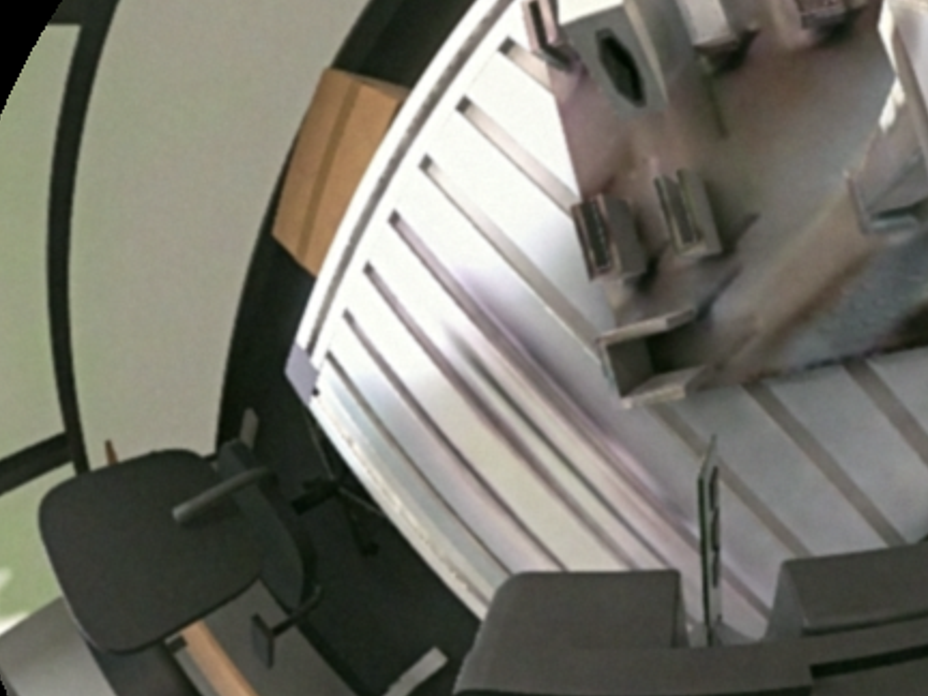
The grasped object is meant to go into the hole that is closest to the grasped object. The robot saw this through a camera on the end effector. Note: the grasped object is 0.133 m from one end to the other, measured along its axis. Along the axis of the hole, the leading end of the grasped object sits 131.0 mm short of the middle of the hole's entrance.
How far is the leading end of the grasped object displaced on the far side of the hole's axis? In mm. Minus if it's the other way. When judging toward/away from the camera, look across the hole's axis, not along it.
7.7

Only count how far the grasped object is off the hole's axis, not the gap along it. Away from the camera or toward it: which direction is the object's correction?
Toward the camera.

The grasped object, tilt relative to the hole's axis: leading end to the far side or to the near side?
Near side

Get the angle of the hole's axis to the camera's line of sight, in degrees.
46

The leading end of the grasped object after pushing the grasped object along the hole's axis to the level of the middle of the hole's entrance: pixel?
(642,82)

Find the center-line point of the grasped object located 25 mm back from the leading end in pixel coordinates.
(711,529)

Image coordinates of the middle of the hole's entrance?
(622,71)

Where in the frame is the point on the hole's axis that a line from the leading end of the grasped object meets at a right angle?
(686,458)

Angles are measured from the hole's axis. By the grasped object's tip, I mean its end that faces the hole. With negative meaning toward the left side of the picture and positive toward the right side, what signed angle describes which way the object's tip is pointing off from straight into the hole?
+5°

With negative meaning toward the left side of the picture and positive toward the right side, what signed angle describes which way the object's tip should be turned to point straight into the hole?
-5°

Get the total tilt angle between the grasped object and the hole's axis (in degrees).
23
